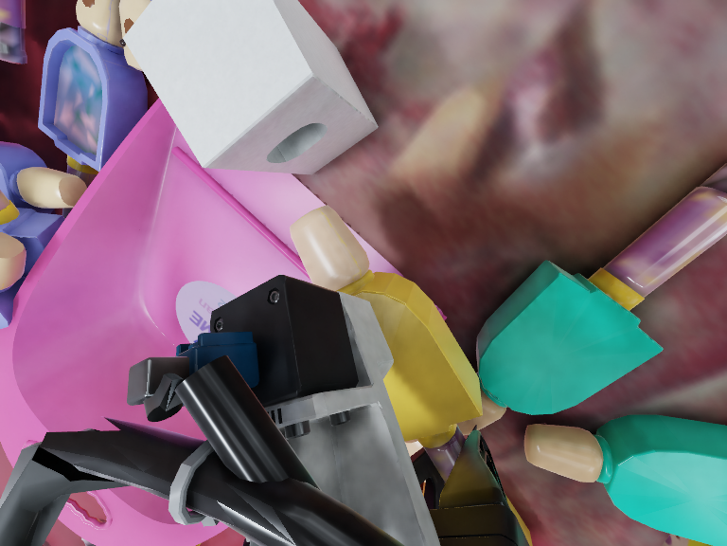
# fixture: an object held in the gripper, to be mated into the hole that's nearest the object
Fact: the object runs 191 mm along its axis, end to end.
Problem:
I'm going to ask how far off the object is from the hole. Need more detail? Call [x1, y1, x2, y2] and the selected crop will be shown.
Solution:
[140, 40, 500, 400]
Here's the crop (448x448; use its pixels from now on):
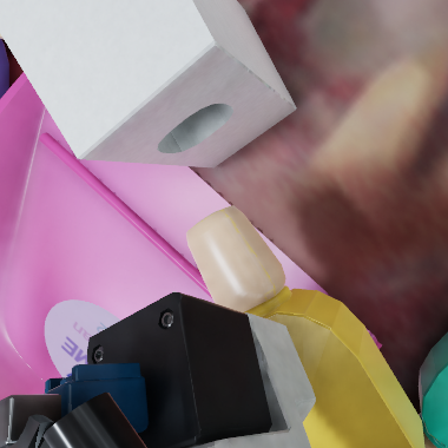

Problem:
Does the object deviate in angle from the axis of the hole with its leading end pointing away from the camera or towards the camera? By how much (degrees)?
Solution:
1° towards

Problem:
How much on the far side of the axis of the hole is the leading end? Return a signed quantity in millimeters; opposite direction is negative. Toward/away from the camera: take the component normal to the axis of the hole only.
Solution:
3.4

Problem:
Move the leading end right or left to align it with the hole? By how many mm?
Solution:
11.3 mm right

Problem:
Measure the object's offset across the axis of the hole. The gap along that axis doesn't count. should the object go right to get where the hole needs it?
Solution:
yes
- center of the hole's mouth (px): [196, 130]
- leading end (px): [208, 216]
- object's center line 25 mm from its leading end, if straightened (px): [244, 277]
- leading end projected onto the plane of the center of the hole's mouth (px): [169, 149]
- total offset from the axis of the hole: 11.8 mm
